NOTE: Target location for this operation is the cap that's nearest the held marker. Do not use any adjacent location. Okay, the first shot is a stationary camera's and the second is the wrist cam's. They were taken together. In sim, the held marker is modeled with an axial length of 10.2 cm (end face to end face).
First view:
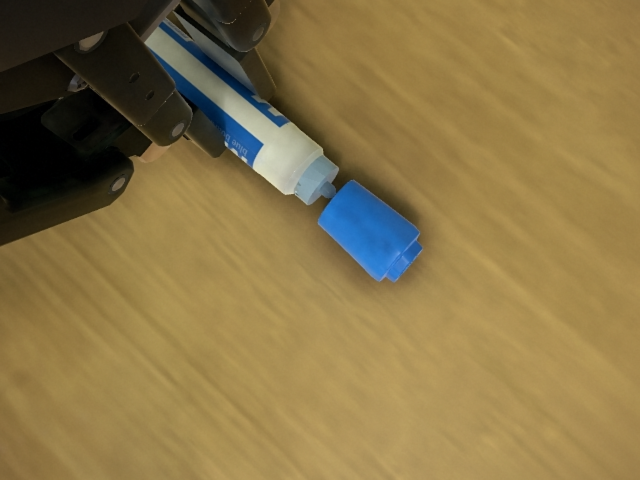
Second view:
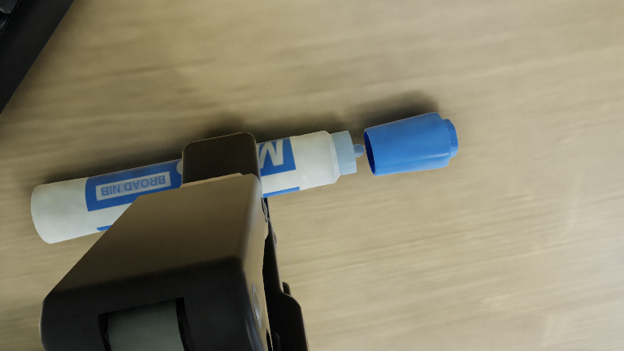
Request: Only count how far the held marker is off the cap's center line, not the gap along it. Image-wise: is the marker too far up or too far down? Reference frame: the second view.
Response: Too far up

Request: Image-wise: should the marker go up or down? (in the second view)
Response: Down

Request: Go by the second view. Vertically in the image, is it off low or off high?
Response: High
